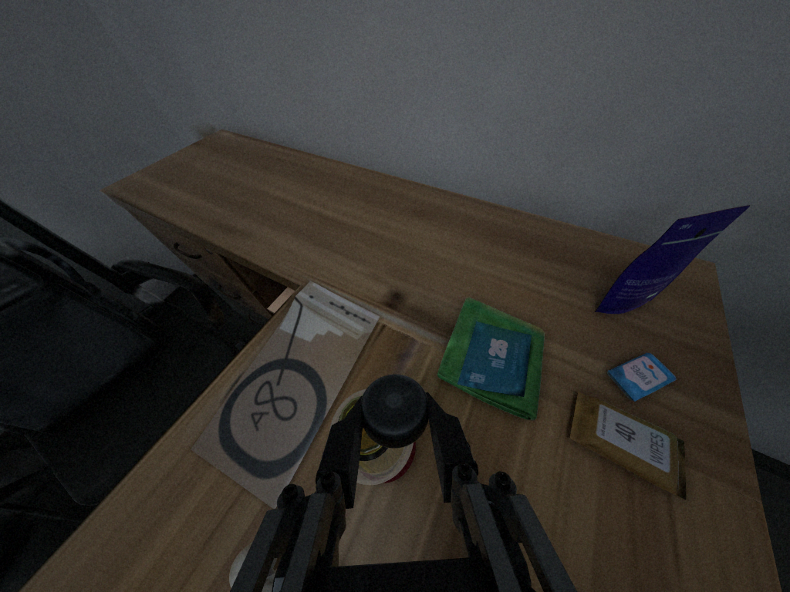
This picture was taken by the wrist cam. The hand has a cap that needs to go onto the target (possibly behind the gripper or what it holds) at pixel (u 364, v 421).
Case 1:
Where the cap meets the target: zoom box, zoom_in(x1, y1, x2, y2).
zoom_in(270, 310, 470, 510)
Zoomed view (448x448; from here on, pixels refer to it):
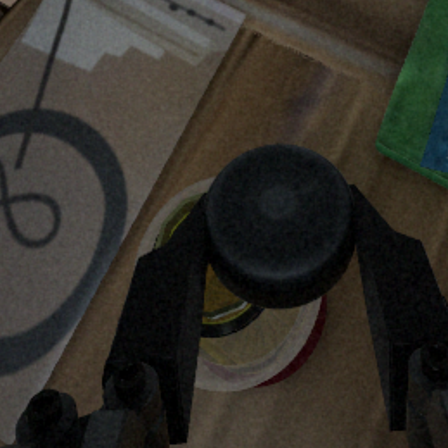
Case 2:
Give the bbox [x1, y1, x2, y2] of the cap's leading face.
[205, 163, 355, 310]
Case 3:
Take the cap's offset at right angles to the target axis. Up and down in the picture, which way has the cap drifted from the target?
Up
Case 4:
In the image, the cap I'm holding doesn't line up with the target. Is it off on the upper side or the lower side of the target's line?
upper
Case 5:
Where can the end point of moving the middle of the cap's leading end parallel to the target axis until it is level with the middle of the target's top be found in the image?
[282, 242]
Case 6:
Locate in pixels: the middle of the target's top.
[211, 250]
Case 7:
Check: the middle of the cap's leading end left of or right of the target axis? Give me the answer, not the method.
right
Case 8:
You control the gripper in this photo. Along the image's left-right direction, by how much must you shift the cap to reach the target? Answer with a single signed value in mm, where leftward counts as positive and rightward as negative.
+21.7 mm
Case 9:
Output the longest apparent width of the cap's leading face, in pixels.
151 px
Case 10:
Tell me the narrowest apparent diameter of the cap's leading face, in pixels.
146 px
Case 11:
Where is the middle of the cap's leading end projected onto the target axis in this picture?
[200, 238]
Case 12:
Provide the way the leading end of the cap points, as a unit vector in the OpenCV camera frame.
[0.04, 0.80, 0.59]
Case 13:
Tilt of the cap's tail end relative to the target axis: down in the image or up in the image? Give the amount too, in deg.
up, 19°
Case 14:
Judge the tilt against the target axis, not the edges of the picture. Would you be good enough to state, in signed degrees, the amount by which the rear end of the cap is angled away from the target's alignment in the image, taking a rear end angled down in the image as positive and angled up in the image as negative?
-19°
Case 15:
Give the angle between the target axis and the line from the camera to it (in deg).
11°
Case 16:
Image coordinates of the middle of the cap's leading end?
[280, 229]
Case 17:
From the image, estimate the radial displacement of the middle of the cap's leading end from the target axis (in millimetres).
21.8 mm
